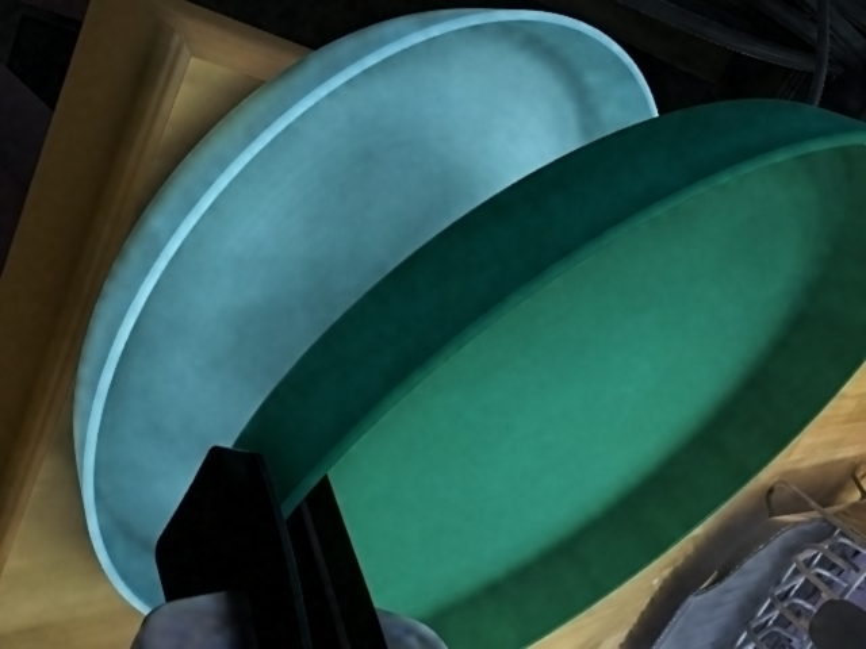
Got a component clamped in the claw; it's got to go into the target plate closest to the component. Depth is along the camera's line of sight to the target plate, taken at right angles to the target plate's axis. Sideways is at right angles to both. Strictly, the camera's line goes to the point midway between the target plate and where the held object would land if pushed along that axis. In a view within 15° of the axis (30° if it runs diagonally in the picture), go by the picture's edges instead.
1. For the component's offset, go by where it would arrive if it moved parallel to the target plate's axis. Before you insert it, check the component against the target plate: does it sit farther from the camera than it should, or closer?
Closer
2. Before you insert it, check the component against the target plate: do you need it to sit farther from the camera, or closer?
Farther
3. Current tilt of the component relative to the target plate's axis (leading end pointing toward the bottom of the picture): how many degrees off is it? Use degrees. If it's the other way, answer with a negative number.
-12
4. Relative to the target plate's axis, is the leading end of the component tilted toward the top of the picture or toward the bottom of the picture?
Up
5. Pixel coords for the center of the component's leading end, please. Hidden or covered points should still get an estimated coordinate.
(542, 416)
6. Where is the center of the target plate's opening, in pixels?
(431, 366)
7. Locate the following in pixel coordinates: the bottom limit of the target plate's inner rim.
(209, 633)
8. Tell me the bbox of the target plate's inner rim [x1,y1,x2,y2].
[93, 19, 659, 632]
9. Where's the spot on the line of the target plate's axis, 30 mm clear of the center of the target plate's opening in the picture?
(510, 432)
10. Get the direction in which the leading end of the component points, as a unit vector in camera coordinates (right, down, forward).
[-0.51, -0.69, 0.52]
